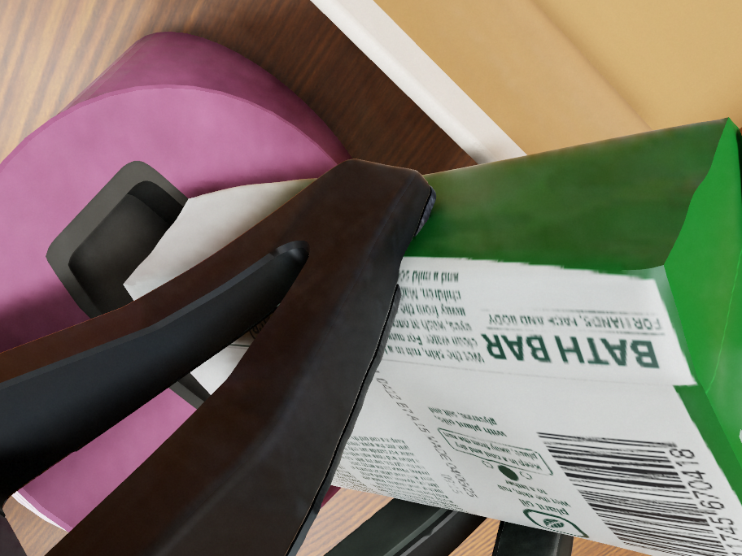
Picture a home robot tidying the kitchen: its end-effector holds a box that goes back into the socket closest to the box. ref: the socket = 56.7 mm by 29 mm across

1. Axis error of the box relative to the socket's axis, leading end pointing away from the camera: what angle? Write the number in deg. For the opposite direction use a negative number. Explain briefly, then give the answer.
Leading end at (250, 345)
50 mm back along its center line: (489, 361)
If it were straight, that would be at (424, 321)
The difference has a component of 64.8 px away from the camera
At about 5.93 px/mm, that's 64.8 / 5.93 = 10.9 mm
Its rear end leans asin(10.9 / 50) = 13° that way, so its leading end points toward the camera
Final answer: -13

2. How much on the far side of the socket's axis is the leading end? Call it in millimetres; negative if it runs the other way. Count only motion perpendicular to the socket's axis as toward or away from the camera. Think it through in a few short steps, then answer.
Leading end at (250, 345), socket at (207, 315)
Gap along the axis ≈ 25.0 mm
Pushed straight in, it lands at (195, 353)
Its miss has a component of 18.5 px toward the camera
Scale that way ≈ 4.6 px/mm
Offset = 18.5 / 4.6 = 4.0 mm
Final answer: -4.0

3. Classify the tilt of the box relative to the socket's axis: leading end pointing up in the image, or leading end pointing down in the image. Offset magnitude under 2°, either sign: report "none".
up

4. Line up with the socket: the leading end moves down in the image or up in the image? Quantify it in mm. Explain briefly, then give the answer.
Leading end at (250, 345), socket at (207, 315)
Gap along the axis ≈ 25.0 mm
Pushed straight in, it lands at (195, 353)
Its miss has a component of 35.4 px down in the image
Scale that way ≈ 4.92 px/mm
Offset = 35.4 / 4.92 = 7.2 mm
Final answer: up, 7.2 mm
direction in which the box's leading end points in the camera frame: [-0.72, 0.01, 0.70]
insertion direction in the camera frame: [-0.53, 0.12, 0.84]
